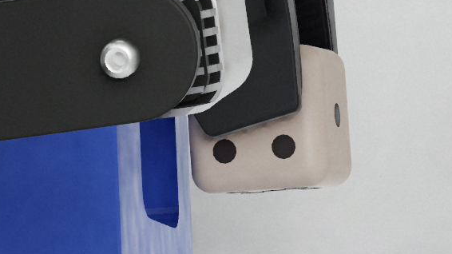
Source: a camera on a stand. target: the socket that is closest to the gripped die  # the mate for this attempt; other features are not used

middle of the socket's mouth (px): [158, 142]
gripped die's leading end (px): [201, 126]
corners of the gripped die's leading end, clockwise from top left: [180, 59], [213, 65], [222, 190], [188, 189]
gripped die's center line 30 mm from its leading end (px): [336, 115]
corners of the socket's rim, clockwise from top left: [136, 50], [172, 73], [179, 230], [143, 216]
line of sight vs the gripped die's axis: 75°
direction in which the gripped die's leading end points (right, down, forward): [-0.97, 0.08, 0.24]
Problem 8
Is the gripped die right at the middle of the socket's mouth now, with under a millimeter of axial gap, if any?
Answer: no
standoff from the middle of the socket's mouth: 10 mm
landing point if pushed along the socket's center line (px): [156, 129]
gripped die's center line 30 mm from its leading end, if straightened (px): [338, 115]
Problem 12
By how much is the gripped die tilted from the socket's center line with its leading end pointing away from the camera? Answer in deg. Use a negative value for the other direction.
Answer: 3
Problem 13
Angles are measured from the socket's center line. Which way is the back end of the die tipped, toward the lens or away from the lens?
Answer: Toward the lens
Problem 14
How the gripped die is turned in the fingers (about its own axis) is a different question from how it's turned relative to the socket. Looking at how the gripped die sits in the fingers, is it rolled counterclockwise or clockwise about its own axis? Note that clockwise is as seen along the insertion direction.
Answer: counterclockwise
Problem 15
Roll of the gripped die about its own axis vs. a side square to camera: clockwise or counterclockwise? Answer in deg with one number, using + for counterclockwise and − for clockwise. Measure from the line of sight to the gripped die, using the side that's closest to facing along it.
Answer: -3
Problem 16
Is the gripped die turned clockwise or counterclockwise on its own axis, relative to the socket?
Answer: counterclockwise
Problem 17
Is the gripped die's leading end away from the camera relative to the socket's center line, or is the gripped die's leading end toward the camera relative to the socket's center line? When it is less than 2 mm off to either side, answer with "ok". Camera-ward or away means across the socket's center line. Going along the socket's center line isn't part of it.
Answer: ok
